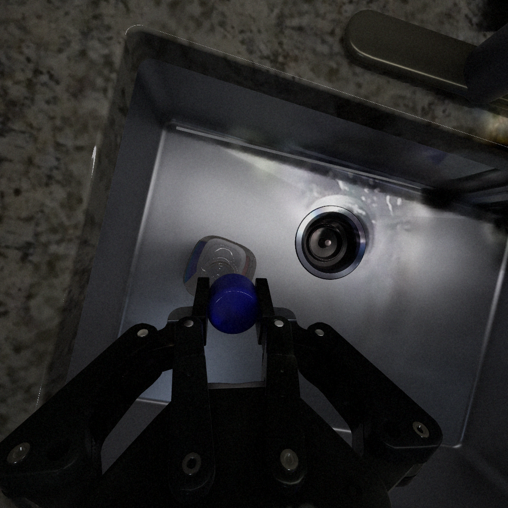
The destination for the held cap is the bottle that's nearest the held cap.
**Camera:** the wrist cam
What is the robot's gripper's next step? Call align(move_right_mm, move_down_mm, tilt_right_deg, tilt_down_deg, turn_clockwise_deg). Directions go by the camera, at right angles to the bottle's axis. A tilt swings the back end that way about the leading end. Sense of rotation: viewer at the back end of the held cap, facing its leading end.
align(-9.1, -6.5, 0, -15, 0)
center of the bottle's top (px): [219, 279]
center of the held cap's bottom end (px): [232, 295]
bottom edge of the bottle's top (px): [219, 295]
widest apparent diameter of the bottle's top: 33 px
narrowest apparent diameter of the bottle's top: 32 px
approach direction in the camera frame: [-0.12, -0.04, 0.99]
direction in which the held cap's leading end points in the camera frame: [-0.11, -0.30, 0.95]

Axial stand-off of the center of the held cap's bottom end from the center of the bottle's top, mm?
Can't tell exactly when looking along the axis: probably 19 to 39 mm. A look from the side would help.
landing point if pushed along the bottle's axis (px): [231, 287]
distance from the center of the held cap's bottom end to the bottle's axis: 11 mm
